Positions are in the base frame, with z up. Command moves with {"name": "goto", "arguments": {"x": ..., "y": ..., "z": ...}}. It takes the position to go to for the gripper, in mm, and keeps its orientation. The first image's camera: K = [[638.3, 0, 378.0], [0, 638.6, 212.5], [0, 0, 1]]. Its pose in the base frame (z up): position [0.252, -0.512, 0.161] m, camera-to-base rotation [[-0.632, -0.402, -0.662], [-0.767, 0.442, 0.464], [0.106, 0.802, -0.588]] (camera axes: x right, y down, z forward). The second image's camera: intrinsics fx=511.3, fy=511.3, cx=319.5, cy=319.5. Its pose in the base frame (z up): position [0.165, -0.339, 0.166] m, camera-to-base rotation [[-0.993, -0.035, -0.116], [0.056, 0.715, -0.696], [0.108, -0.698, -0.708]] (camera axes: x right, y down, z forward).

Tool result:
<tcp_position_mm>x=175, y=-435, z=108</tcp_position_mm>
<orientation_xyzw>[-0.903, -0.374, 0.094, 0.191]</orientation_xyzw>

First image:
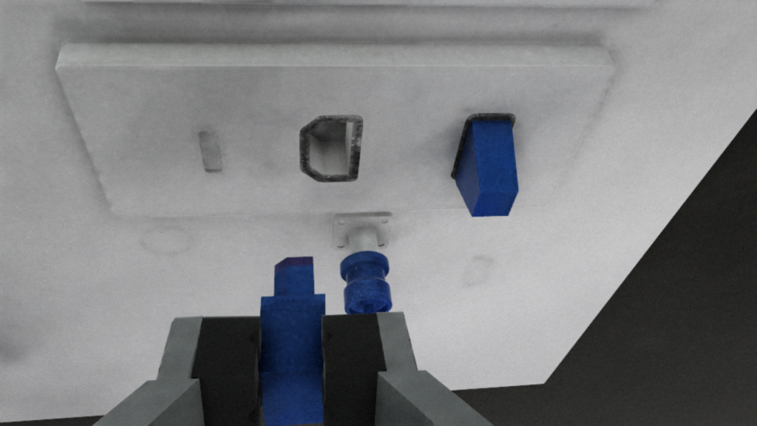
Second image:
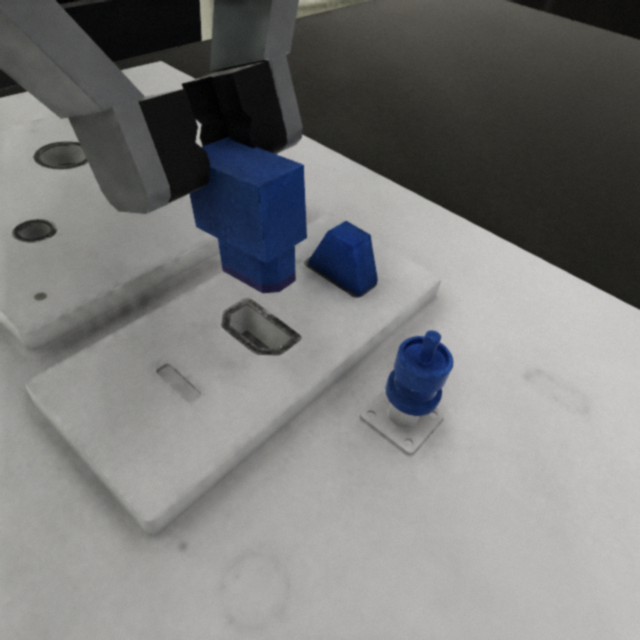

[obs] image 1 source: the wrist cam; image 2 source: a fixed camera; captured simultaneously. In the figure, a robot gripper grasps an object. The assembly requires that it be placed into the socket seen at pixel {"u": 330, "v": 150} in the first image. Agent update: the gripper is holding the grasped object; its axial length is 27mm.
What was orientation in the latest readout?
[-0.903, -0.374, 0.094, 0.191]
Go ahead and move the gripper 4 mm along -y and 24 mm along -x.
{"name": "goto", "arguments": {"x": 151, "y": -439, "z": 108}}
